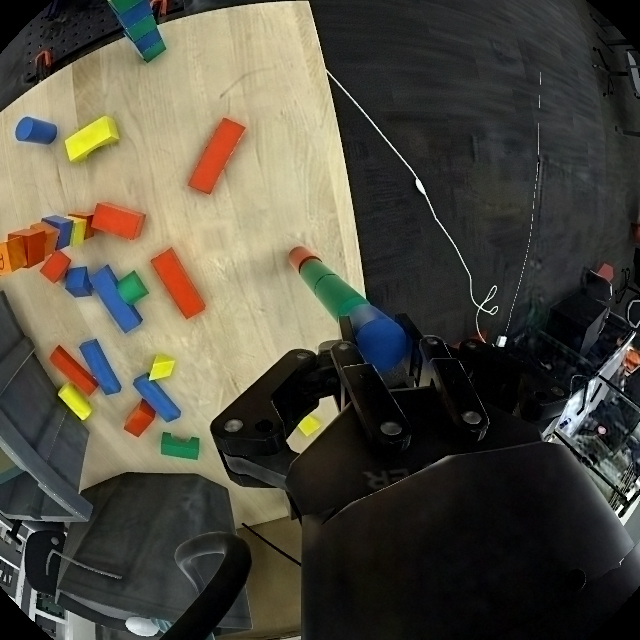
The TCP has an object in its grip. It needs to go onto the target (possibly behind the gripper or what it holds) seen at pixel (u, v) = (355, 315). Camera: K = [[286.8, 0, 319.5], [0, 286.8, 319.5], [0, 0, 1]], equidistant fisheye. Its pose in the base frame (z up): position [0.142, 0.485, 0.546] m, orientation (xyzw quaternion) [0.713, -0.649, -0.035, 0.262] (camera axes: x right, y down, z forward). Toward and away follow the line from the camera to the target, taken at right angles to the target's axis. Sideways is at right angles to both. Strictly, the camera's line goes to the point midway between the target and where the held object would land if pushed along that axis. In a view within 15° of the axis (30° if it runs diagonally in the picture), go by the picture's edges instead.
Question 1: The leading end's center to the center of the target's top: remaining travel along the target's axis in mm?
15.3 mm
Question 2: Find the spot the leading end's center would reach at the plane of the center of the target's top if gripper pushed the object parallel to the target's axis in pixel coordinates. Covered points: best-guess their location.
[355, 315]
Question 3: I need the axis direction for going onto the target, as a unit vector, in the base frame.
[0.00, 0.00, -1.00]
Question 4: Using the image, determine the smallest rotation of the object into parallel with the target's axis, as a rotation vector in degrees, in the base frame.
[19, -13, 0]
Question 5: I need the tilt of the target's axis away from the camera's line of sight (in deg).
34 degrees
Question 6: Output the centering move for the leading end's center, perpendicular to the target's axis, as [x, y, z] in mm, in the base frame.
[0.2, 0.5, 0.0]
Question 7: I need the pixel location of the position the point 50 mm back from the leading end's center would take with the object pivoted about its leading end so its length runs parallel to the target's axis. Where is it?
[398, 360]
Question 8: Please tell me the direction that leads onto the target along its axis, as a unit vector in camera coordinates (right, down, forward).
[-0.29, -0.42, 0.86]
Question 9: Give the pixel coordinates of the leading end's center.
[363, 324]
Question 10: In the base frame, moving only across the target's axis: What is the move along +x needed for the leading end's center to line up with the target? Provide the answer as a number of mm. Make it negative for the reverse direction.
0.2
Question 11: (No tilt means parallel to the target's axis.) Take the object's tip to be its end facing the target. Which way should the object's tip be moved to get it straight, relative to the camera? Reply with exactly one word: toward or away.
toward
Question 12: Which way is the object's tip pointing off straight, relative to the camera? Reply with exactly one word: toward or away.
away
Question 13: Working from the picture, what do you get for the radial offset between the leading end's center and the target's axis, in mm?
0.5 mm
